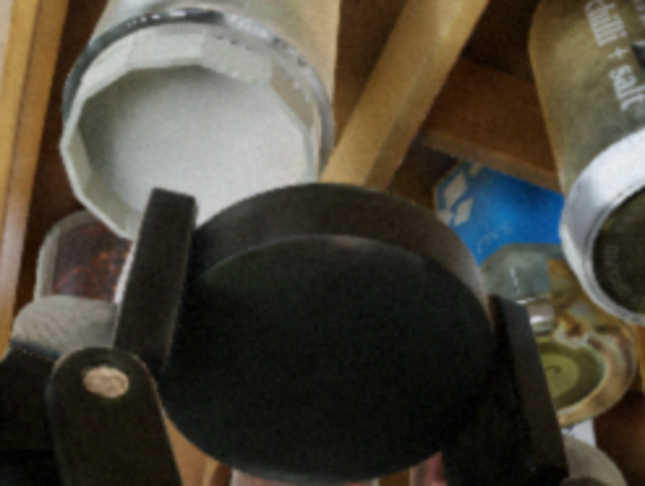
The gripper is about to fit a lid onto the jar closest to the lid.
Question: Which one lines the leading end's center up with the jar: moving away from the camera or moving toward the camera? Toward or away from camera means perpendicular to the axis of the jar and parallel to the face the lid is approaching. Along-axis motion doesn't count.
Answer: toward
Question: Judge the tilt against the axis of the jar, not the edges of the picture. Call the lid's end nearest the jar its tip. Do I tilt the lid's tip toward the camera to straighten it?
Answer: Yes.
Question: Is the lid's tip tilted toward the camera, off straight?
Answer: No.
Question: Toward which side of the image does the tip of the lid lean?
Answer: Left
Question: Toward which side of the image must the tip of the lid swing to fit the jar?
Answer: Right
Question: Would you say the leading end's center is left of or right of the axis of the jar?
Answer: right
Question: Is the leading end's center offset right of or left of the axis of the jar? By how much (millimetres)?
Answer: right, 25.0 mm
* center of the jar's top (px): (187, 165)
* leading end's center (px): (322, 321)
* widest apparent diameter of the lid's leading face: 328 px
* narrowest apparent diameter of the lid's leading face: 251 px
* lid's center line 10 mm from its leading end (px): (324, 367)
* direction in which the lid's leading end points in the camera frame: [-0.02, -0.67, 0.75]
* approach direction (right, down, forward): [0.05, -0.76, 0.65]
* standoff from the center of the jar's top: 27.0 mm
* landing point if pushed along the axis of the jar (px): (330, 203)
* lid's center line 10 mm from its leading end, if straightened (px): (319, 373)
